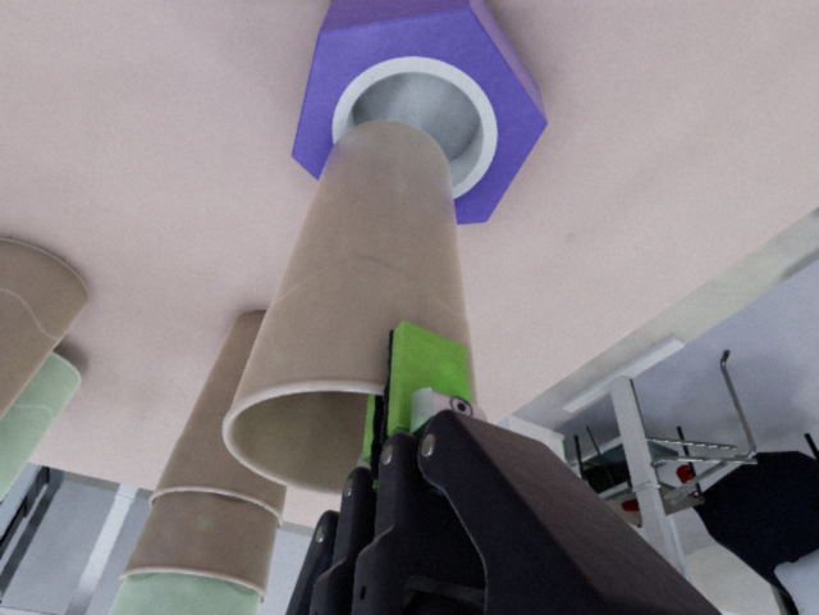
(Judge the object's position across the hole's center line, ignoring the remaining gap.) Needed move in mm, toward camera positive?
21 mm
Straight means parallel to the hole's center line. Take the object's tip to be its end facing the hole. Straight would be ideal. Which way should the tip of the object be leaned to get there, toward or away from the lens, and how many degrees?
Away from the lens, 1.9°
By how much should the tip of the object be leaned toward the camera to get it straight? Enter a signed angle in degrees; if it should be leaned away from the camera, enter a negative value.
-1.9°
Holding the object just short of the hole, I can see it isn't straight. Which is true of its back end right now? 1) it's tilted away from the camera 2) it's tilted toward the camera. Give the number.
1
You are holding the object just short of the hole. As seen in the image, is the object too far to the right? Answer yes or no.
No
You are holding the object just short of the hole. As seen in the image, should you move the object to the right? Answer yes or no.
Yes
